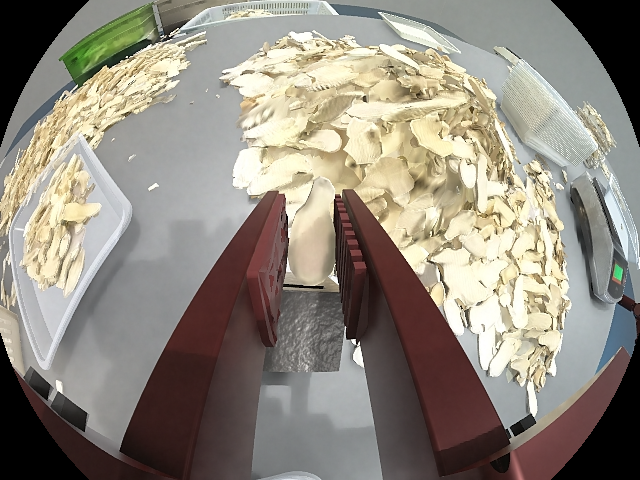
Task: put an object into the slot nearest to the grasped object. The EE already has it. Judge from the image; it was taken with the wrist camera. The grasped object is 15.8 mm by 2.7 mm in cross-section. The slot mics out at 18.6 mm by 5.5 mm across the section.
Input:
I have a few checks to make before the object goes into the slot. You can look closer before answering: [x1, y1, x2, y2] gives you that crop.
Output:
[240, 140, 420, 320]
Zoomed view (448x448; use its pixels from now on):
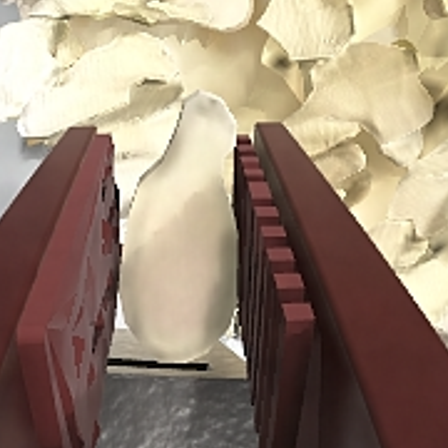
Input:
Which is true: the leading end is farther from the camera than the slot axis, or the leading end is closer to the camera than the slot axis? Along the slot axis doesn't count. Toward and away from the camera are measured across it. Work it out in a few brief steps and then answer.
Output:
Leading end at [174, 359], slot at [148, 364]
Gap along the axis ≈ 2.2 mm
Pushed straight in, it lands at [173, 374]
Its miss has a component of 8.9 px closer to the camera
Scale that way ≈ 1.54 px/mm
Offset = 8.9 / 1.54 = 5.8 mm
Answer: closer
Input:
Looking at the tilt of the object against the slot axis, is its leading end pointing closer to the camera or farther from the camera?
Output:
farther
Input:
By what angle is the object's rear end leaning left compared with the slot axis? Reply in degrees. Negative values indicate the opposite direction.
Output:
-1
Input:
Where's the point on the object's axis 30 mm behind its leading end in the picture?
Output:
[200, 131]
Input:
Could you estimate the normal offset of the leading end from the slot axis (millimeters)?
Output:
6.8 mm
